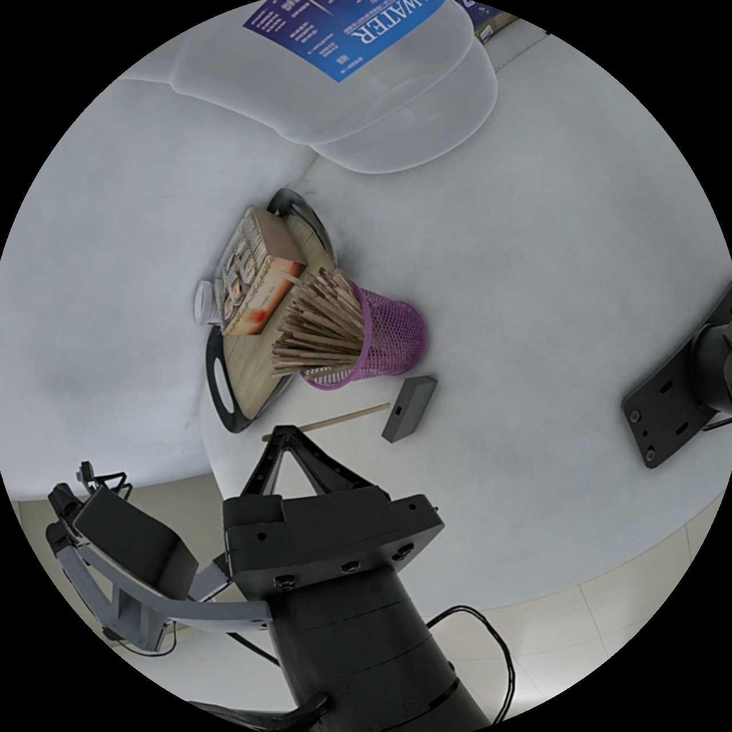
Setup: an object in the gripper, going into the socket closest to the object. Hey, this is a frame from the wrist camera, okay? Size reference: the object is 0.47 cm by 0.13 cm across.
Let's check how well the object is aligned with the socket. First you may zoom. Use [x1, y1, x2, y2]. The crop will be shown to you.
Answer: [340, 340, 440, 440]
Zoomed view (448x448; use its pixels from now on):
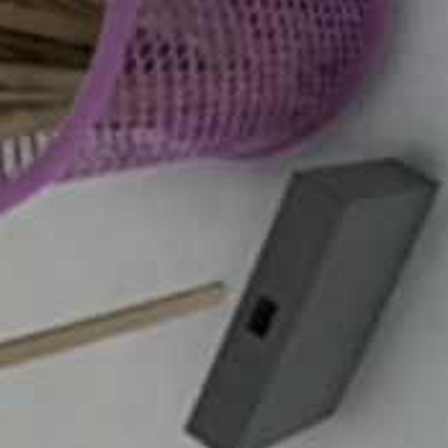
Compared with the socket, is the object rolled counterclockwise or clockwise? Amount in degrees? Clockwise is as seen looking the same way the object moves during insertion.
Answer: Hard to tell from this view: somewhere between 21 degrees clockwise and 9 degrees counterclockwise. I'd look again from closer, or from another side.
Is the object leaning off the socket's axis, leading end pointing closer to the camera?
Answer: Yes
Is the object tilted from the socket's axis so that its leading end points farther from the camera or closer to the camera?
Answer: Closer
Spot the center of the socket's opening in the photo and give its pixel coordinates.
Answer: [262, 316]
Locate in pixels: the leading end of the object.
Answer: [225, 291]
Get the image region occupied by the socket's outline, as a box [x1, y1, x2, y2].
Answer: [245, 293, 279, 340]
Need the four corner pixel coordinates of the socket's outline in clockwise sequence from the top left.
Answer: [260, 293], [279, 305], [263, 340], [245, 328]
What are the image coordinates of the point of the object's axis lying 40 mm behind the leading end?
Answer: [52, 341]
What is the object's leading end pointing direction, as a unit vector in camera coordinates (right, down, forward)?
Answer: [0.76, -0.11, 0.64]
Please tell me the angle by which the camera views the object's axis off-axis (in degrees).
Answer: 47 degrees
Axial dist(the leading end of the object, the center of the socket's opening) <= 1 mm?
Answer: No
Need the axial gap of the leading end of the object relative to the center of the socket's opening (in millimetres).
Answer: 12.3 mm
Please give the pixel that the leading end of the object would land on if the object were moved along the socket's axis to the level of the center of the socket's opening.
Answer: [260, 281]
